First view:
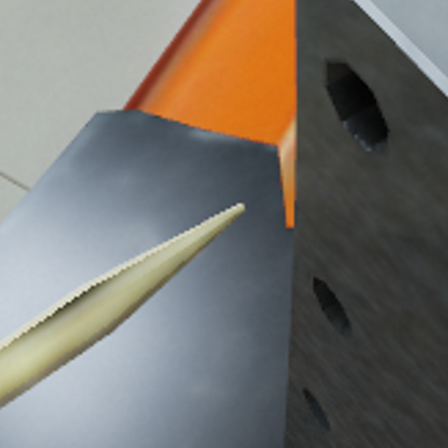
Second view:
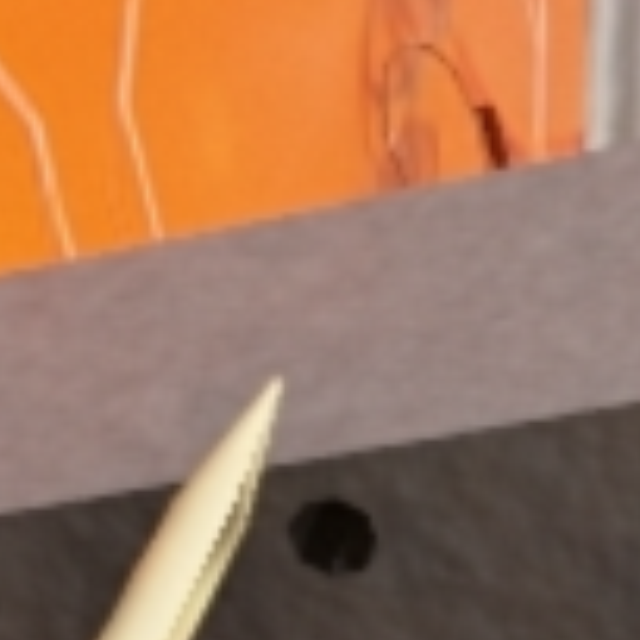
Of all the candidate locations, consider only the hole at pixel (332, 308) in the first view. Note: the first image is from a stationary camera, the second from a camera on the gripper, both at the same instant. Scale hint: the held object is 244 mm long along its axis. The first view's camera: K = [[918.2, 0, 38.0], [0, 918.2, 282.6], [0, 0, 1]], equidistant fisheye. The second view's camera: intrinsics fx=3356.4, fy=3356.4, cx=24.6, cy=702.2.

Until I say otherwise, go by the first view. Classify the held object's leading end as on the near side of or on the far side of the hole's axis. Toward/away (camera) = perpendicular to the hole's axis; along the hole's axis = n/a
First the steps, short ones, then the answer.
The first view: leading end at (243, 206), hole at (332, 308)
The second view: leading end at (276, 383), hole at (332, 537)
Let g be the gap along the axis, d the offset away from the first view's camera, and s the offset downward in the first view
s ≈ -11.6 mm
In the first view it looks 2.0 mm out along the axis: 0.96 g + 0.27 d + 0.02 s = 2.0
In the second view it looks -7.2 mm across the axis (right is positive): -0.97 d + 0.24 s = -7.2
Solving: g = 1.0 mm, d = 4.6 mm
Answer: far side
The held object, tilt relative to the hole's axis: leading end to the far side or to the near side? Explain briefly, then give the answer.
If it were straight, the held object would be seen about 76° from end-on
It's seen about 78° from end-on
Its tail end leans 78 - 76 = 2° to the far side, so its leading end points to the near side
Answer: near side
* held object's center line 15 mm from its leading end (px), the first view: (106, 302)
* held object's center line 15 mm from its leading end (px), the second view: (210, 511)
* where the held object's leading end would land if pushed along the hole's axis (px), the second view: (280, 375)
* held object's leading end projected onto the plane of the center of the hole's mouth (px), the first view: (253, 201)
